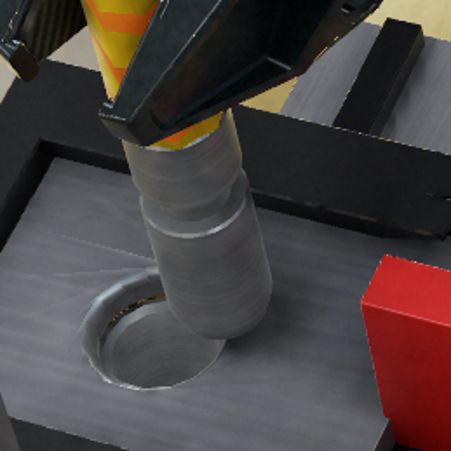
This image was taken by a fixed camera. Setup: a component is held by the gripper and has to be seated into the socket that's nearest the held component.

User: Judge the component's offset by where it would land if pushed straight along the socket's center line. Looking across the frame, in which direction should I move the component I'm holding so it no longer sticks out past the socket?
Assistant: To the left.
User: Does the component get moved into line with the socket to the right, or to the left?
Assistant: left
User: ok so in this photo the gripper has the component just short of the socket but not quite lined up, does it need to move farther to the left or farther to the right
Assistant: farther to the left
